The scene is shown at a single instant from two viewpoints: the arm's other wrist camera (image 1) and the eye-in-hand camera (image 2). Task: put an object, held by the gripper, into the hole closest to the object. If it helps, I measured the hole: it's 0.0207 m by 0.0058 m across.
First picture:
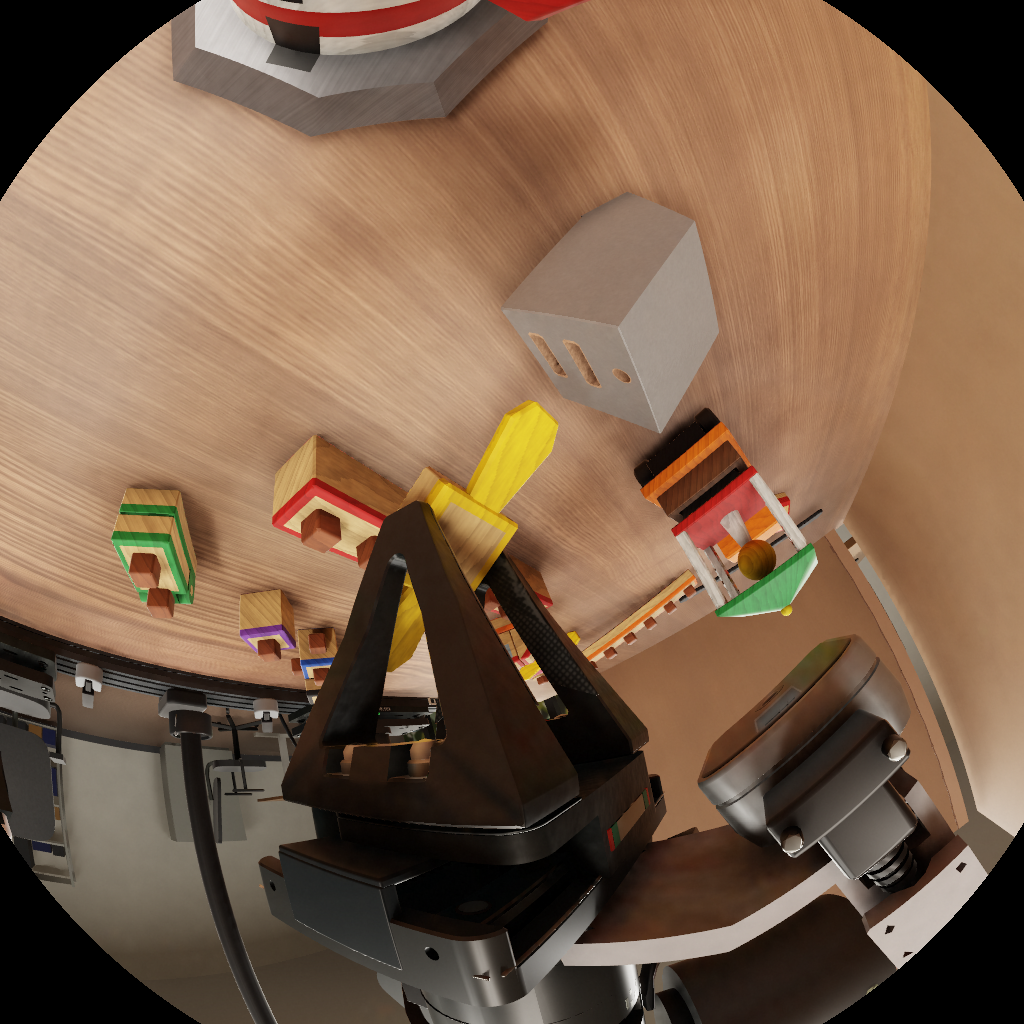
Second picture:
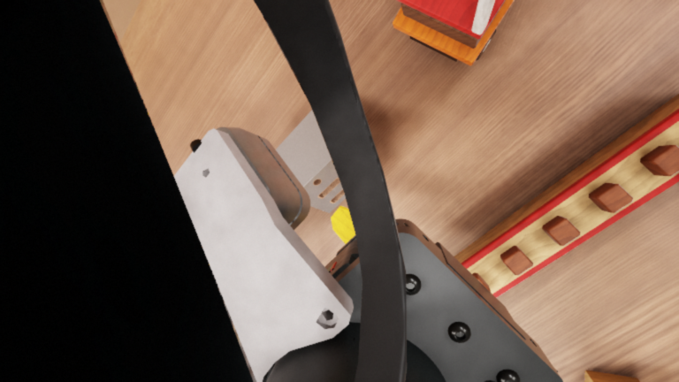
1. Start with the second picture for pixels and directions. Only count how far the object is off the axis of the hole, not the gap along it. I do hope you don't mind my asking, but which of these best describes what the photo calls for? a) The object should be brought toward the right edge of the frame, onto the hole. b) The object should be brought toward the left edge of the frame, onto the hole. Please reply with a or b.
a
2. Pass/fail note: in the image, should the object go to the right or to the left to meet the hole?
To the right
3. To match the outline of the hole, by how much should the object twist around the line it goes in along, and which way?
Clockwise, 9°.
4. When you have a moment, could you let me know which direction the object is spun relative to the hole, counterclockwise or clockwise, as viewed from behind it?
Counterclockwise
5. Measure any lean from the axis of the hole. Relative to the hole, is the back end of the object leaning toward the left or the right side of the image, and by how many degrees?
Toward the right side, 5 degrees
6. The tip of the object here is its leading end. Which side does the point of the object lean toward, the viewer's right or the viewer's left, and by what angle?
The viewer's left, 5°
